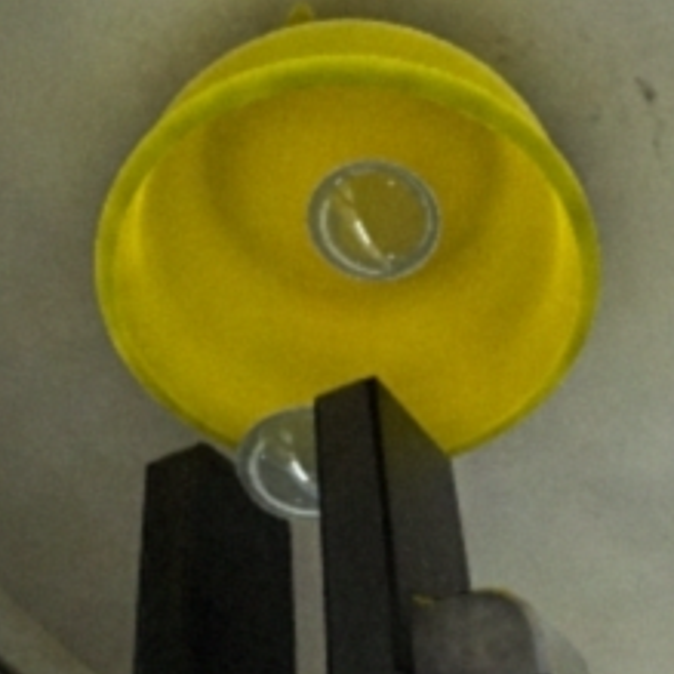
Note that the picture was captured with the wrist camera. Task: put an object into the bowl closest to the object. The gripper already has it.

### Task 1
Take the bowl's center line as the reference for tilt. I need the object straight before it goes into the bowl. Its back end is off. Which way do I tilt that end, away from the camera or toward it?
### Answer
Toward the camera.

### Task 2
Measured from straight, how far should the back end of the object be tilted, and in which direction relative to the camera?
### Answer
6.5°, toward the camera

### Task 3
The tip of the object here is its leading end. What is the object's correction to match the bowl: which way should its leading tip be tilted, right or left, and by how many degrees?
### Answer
Right, 4.0 degrees

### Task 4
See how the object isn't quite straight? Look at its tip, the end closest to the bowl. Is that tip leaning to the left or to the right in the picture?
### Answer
Left

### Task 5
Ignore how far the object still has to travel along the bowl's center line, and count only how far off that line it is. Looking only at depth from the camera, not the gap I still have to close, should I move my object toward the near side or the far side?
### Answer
Toward the near side.

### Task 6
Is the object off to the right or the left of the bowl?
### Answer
It's off to the left.

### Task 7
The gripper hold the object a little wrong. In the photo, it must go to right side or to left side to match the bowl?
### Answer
Right side
